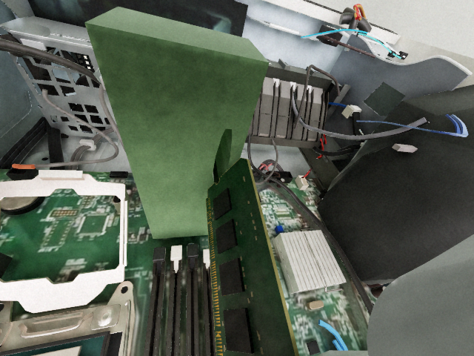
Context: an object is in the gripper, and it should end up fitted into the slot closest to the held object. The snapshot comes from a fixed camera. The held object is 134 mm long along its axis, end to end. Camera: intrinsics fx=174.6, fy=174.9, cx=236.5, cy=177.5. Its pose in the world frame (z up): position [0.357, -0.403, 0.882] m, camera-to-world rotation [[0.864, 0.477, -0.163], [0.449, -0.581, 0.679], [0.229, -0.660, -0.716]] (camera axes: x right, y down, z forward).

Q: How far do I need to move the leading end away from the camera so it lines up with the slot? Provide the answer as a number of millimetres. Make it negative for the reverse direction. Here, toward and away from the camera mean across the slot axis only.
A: 0

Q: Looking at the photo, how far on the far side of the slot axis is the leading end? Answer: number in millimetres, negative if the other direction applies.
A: 0

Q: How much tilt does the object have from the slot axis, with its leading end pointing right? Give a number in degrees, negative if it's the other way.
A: 1

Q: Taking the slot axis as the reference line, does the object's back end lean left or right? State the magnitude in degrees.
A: Left, 1°

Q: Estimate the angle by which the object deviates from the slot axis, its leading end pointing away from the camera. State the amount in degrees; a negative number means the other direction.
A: -7

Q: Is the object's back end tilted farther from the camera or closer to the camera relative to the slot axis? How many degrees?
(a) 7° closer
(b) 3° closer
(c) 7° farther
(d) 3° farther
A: c

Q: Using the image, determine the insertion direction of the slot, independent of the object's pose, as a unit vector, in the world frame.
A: [-0.61, 0.79, 0.00]

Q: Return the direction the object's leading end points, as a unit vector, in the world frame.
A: [-0.62, 0.78, 0.12]
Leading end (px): (224, 174)
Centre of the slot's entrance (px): (221, 161)
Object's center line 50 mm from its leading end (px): (245, 318)
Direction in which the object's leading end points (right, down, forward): [-0.16, -0.82, 0.55]
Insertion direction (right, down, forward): [-0.17, -0.75, 0.64]
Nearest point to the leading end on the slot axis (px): (224, 174)
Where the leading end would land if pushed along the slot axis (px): (222, 161)
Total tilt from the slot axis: 7°
